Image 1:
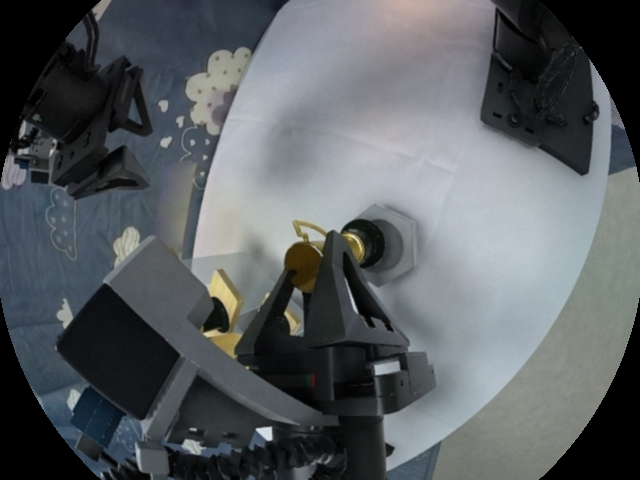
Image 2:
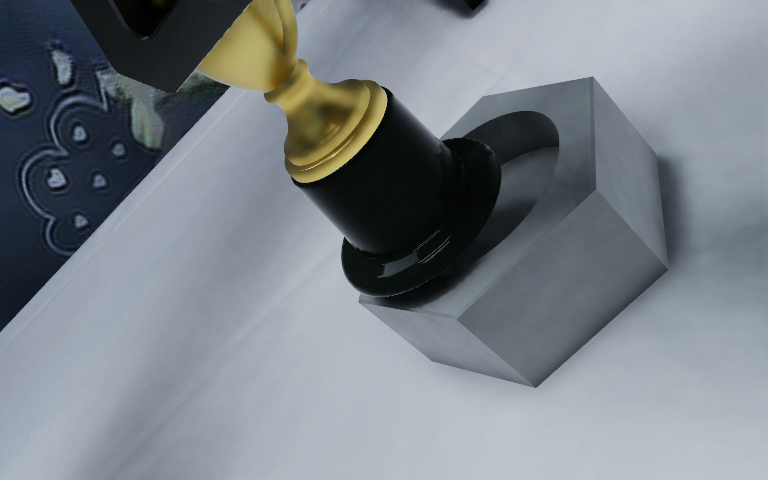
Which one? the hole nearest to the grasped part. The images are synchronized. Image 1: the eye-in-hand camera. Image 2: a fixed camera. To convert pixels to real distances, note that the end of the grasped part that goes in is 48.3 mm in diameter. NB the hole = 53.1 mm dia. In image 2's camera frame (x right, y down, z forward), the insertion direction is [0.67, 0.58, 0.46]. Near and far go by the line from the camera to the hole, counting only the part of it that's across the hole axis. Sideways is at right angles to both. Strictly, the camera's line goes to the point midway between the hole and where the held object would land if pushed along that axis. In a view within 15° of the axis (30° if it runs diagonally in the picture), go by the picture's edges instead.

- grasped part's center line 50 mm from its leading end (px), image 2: (282,77)
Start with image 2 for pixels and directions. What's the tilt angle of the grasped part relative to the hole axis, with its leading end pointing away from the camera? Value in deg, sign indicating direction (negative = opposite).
3
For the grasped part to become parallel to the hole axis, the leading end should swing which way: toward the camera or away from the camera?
toward
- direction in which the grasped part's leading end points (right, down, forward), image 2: [0.62, 0.59, 0.52]
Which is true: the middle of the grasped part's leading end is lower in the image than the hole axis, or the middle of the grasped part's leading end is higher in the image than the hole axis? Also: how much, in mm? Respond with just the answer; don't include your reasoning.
lower, 13.4 mm
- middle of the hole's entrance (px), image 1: (376,246)
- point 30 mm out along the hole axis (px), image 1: (366,249)
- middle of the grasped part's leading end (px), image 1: (361,243)
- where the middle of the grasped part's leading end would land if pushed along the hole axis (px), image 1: (363,243)
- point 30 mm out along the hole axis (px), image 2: (392,113)
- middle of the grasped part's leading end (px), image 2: (419,216)
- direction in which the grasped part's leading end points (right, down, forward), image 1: [0.51, -0.13, 0.85]
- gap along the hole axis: 6.9 mm
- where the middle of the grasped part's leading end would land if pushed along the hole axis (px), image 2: (437,233)
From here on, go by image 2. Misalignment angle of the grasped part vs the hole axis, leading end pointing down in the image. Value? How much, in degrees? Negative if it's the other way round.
2
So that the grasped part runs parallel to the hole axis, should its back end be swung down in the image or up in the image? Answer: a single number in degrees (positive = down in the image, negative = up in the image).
2
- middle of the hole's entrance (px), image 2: (470,191)
